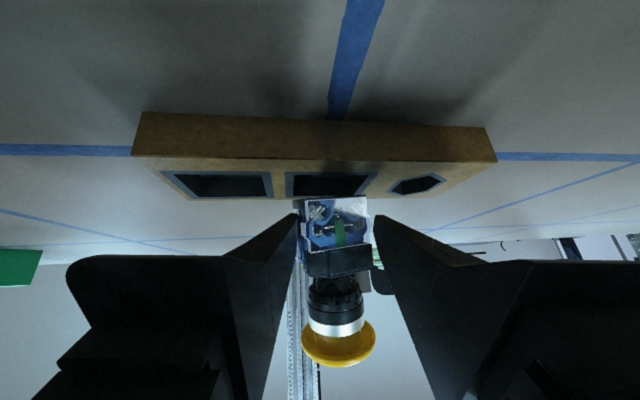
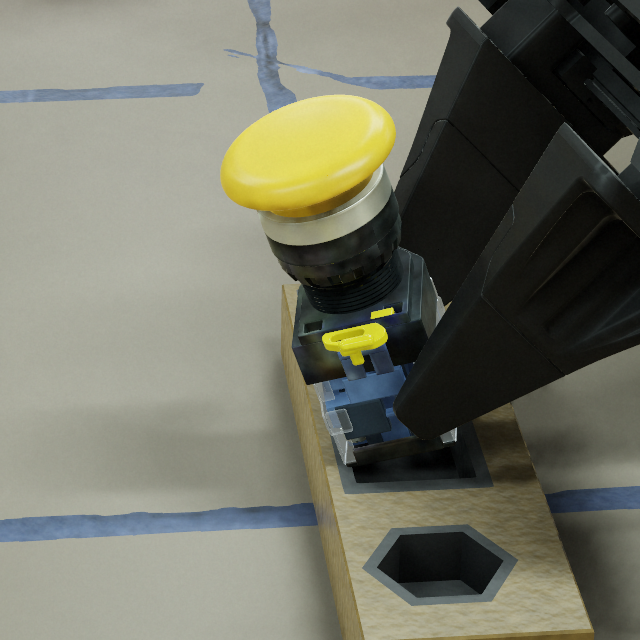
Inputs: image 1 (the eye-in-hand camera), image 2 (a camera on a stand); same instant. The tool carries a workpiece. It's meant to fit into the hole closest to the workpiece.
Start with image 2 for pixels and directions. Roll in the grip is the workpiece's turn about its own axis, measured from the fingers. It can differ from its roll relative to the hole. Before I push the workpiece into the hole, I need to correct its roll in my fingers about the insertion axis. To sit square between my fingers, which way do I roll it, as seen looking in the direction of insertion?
Counterclockwise
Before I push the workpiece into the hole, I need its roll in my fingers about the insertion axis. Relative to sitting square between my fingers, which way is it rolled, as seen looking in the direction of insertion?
Clockwise
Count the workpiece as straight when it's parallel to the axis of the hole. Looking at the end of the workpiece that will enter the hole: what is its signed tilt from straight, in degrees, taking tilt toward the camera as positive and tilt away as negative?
-6.7°
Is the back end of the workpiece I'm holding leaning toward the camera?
Yes.
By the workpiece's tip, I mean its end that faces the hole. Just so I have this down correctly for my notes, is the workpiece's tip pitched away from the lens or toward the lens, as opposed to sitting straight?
Away
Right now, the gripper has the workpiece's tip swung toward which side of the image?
Right
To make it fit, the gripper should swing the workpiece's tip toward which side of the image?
Left
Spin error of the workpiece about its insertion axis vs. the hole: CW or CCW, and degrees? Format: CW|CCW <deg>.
CW 11.5
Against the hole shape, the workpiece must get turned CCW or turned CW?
CCW
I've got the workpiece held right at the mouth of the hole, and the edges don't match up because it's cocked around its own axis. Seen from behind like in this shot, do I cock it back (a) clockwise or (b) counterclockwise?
b
